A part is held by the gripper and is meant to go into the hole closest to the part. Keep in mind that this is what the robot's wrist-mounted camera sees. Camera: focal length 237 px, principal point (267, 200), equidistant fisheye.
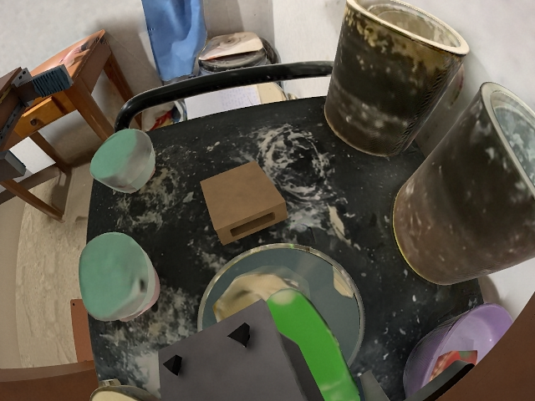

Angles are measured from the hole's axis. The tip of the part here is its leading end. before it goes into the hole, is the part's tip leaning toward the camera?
yes

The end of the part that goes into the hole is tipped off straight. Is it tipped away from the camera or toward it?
toward

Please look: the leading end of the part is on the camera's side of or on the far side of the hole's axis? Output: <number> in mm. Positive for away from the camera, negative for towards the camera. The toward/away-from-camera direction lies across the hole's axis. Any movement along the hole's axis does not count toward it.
0.0

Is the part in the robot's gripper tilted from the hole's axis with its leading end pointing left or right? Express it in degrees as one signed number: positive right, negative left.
-1

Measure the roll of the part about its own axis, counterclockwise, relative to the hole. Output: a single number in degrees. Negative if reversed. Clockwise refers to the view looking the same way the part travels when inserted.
-3

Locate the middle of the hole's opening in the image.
(253, 224)

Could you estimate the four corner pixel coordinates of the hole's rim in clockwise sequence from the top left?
(229, 229), (274, 211), (275, 219), (232, 237)

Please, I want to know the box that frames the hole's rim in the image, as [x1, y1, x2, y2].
[229, 211, 275, 237]

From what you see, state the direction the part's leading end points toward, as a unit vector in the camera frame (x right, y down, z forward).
[-0.42, -0.67, 0.61]

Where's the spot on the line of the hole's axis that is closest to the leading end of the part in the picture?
(286, 286)

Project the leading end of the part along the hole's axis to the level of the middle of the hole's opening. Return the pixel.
(246, 227)
